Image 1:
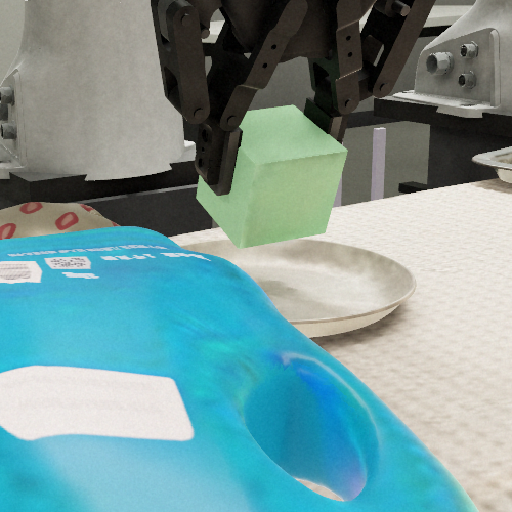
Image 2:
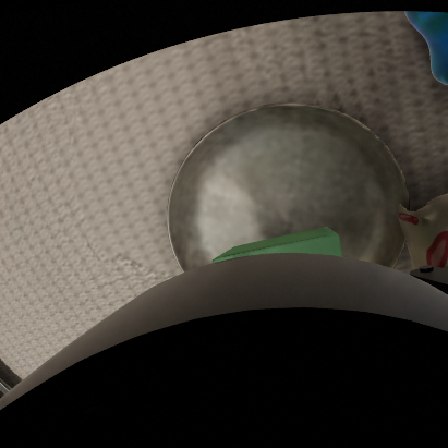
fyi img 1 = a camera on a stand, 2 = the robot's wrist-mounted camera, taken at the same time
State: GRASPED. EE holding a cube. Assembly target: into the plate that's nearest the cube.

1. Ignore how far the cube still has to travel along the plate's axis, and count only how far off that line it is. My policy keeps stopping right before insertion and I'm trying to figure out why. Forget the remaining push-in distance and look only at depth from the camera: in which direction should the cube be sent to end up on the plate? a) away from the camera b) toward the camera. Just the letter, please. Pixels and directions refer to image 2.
b
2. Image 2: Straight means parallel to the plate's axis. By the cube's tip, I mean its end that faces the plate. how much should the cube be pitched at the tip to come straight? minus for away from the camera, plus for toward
+20°
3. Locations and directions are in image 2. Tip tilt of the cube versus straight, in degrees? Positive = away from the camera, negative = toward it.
+20°
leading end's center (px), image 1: (258, 215)
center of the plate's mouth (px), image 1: (268, 272)
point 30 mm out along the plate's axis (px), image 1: (269, 215)
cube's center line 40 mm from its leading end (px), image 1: (271, 148)
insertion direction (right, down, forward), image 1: [0.05, 0.97, 0.25]
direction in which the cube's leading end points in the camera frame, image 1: [-0.03, 0.83, 0.56]
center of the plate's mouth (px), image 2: (289, 229)
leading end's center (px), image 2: (289, 282)
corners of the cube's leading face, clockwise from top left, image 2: (232, 246), (328, 226), (344, 316), (253, 335)
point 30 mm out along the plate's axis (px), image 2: (292, 254)
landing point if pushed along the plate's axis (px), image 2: (287, 258)
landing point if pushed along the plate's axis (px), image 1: (258, 262)
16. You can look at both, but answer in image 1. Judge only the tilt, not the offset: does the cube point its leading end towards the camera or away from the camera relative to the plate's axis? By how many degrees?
away, 18°
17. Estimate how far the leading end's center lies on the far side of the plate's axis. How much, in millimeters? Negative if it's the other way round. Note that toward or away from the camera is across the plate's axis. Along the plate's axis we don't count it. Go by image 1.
18.2
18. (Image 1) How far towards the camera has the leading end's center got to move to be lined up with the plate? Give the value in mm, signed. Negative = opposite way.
18.2
